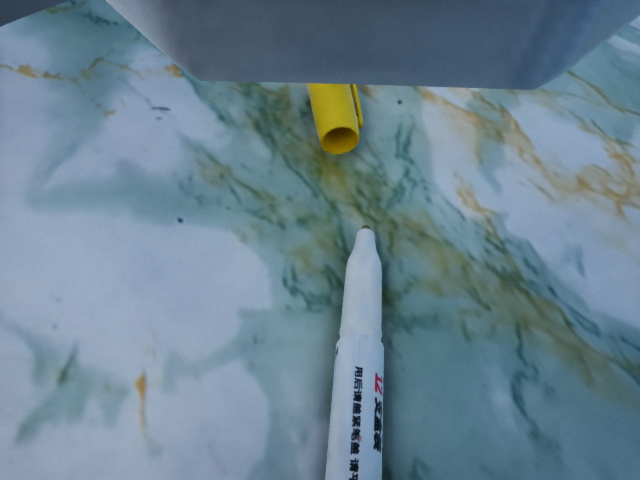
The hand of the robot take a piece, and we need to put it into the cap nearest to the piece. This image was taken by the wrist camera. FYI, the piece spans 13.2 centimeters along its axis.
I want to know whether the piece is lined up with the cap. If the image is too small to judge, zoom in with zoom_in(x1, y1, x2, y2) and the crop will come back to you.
zoom_in(230, 80, 500, 350)
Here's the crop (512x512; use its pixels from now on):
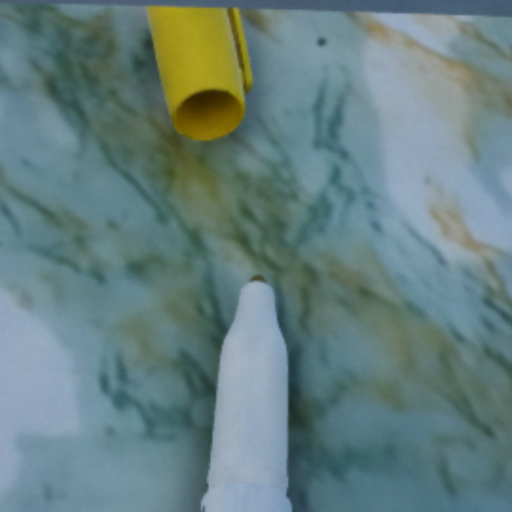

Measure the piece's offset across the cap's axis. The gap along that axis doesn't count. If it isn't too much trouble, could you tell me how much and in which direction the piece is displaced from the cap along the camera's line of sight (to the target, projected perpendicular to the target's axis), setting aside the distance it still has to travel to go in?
2.6 mm away from the camera

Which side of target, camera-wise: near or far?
Far.

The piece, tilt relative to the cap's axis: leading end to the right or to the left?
Right

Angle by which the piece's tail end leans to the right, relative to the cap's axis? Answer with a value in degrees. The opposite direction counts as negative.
-12

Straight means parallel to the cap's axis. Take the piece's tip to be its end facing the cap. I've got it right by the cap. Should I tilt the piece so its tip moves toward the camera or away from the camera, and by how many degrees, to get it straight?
Tip toward the camera, 4°

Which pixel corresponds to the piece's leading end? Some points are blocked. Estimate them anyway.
[258, 276]

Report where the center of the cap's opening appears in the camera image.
[208, 115]

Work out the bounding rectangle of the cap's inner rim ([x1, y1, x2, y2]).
[175, 90, 241, 138]

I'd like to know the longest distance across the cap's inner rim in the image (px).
66

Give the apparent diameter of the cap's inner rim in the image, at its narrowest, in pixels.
47

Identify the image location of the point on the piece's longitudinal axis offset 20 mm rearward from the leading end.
[251, 407]

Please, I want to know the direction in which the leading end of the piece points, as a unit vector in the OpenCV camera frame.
[0.09, -0.79, 0.61]

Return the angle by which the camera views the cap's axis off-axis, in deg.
45

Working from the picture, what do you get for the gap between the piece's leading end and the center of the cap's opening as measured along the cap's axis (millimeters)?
27.4

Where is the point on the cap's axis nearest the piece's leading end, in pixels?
[241, 267]

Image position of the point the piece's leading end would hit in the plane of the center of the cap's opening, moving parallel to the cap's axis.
[224, 124]
